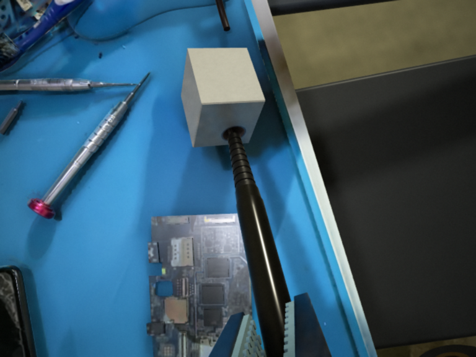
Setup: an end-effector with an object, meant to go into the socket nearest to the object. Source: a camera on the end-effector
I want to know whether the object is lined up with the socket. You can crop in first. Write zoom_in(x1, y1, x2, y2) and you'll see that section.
zoom_in(170, 80, 270, 180)
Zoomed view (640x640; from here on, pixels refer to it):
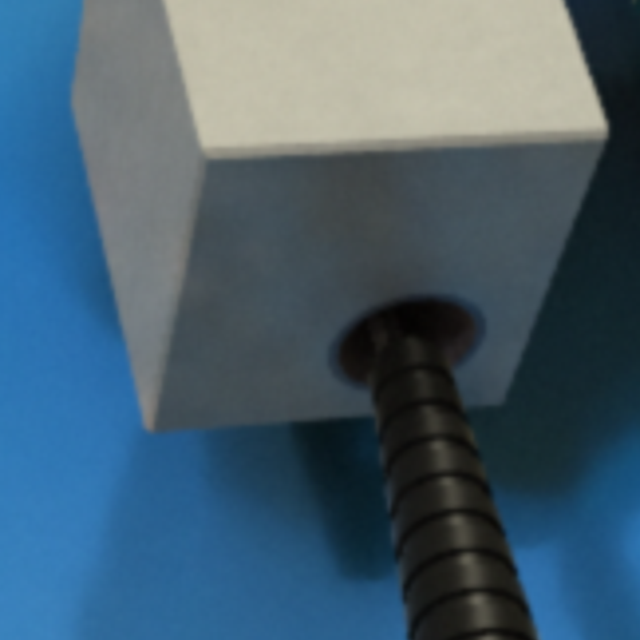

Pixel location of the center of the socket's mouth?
[407, 344]

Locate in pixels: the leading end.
[406, 359]

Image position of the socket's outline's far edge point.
[418, 381]

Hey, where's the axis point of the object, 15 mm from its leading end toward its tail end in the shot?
[439, 498]

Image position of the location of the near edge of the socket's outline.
[395, 304]

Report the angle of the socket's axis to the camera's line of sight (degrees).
56

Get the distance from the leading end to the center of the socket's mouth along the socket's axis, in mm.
3

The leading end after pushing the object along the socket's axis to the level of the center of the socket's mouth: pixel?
[397, 327]

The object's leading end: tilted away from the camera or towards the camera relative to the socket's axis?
away

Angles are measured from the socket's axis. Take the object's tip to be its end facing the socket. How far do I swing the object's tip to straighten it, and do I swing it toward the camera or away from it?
12°, toward the camera

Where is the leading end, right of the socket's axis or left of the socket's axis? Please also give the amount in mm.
0 mm

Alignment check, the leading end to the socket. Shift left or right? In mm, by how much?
0 mm

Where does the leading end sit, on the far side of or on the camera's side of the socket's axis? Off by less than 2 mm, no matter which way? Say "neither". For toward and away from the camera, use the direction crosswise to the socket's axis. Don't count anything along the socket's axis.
camera's side

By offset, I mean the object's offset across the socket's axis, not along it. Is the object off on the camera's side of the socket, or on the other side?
the camera's side
